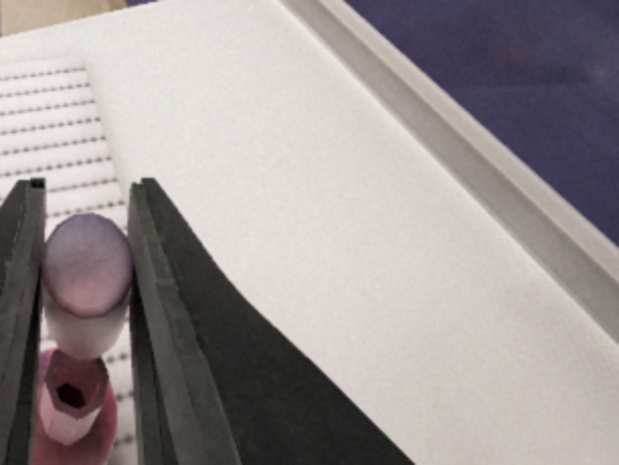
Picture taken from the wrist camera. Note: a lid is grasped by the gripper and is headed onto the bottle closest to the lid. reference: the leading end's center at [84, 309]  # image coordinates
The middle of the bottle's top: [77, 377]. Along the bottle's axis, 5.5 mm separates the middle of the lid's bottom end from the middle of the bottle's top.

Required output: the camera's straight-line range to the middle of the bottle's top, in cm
12.3 cm
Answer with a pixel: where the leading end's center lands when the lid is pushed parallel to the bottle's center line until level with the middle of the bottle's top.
[82, 318]
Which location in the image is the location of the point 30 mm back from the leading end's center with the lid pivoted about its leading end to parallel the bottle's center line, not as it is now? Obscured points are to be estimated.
[101, 247]
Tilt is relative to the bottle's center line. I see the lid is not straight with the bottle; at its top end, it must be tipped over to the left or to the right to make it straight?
It must be tipped to the right.
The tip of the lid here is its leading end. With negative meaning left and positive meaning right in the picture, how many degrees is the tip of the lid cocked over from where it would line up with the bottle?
4°
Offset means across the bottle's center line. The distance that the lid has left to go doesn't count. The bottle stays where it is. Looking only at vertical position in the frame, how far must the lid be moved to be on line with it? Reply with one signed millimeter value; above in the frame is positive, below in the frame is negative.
-9.8 mm
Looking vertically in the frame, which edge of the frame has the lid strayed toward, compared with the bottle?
The top edge
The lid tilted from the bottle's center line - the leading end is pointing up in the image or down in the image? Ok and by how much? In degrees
up, 6 degrees
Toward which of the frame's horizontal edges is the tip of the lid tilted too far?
Toward the top edge
